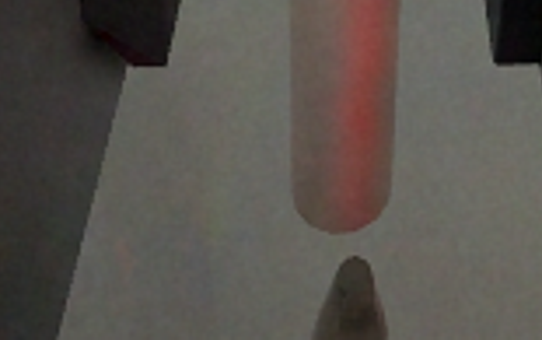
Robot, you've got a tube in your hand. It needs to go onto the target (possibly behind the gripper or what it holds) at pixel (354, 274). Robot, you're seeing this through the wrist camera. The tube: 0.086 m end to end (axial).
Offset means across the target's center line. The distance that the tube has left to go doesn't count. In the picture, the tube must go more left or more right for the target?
More right
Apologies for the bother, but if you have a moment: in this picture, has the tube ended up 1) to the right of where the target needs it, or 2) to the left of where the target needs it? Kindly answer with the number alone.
2
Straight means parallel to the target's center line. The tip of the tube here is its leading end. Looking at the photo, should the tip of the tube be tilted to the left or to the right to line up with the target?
To the left.
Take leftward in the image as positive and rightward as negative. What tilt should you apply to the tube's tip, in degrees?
2°
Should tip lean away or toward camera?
away
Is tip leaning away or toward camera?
toward
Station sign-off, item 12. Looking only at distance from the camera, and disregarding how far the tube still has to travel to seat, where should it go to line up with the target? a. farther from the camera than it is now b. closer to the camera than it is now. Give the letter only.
b
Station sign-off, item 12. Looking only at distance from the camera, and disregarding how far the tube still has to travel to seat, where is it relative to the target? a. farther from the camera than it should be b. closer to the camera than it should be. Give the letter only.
a
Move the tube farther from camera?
No
